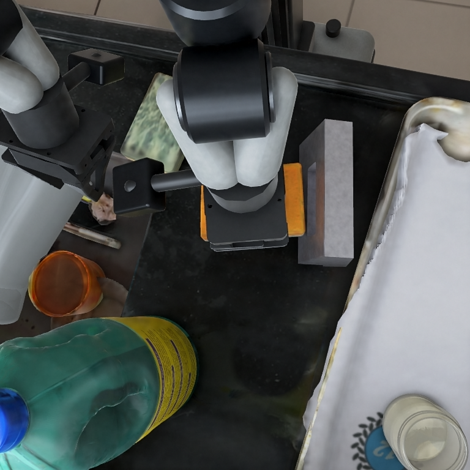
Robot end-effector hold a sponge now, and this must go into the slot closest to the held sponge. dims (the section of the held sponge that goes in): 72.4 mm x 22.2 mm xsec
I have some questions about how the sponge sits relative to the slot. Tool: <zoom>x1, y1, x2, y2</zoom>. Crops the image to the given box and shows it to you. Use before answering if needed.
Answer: <zoom>160, 120, 330, 290</zoom>
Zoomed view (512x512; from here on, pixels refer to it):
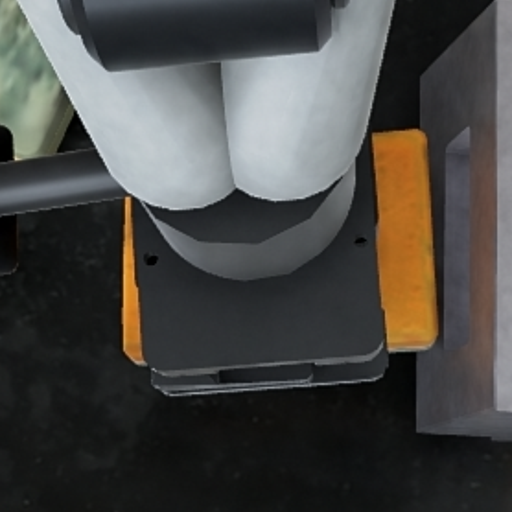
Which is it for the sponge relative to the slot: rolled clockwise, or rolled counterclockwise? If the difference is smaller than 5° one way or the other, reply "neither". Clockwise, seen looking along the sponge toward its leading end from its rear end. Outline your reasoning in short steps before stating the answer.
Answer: Across its leading end, its midline runs from (424, 138) to (438, 342)
Matched to the slot, that would run from (424, 139) to (438, 342)
So it's rolled about 1° clockwise
Answer: neither
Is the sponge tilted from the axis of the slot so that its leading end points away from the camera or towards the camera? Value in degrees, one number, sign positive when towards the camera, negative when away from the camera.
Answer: 14
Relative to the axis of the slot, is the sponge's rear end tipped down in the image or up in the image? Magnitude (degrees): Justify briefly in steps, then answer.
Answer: Leading end at (431, 239)
50 mm back along its center line: (283, 248)
If it were straight, that would be at (287, 227)
The difference has a component of 21.3 px down in the image
At about 2.99 px/mm, that's 21.3 / 2.99 = 7.1 mm
Its rear end leans asin(7.1 / 50) = 8° that way, so its leading end points up in the image
Answer: 8° down
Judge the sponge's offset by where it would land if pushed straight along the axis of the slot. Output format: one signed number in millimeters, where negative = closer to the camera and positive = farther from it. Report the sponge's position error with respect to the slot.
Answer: 4.4
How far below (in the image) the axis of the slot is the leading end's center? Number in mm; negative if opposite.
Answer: 0.2
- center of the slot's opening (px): (456, 241)
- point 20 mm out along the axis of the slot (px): (400, 236)
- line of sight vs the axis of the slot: 70°
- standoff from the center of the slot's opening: 7.5 mm
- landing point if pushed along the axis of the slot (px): (452, 241)
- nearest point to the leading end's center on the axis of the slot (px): (435, 239)
